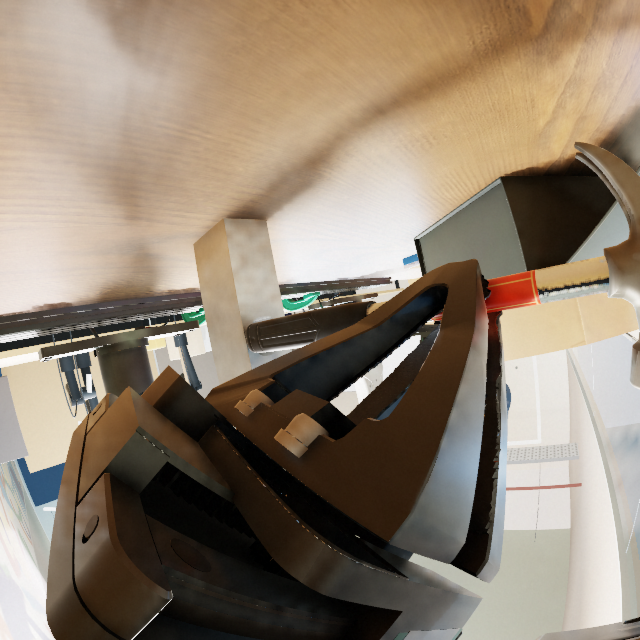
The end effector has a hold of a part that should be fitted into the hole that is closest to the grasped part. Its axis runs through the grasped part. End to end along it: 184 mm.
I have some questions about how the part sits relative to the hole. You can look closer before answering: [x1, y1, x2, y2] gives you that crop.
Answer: [190, 260, 330, 400]
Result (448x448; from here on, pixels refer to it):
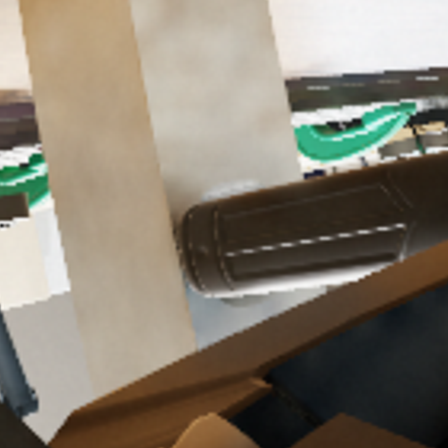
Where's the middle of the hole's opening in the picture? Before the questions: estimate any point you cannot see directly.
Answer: (244, 242)
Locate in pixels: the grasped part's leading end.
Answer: (201, 251)
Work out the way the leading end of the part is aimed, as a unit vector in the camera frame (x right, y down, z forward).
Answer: [-0.69, 0.14, 0.71]
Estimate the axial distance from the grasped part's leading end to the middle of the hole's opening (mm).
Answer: 0 mm
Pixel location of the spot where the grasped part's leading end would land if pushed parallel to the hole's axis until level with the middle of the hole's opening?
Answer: (201, 251)
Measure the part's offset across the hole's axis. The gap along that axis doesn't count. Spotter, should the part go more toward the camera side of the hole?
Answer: No
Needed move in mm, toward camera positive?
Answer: -9 mm
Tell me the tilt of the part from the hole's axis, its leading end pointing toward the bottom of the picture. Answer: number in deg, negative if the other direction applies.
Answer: 0
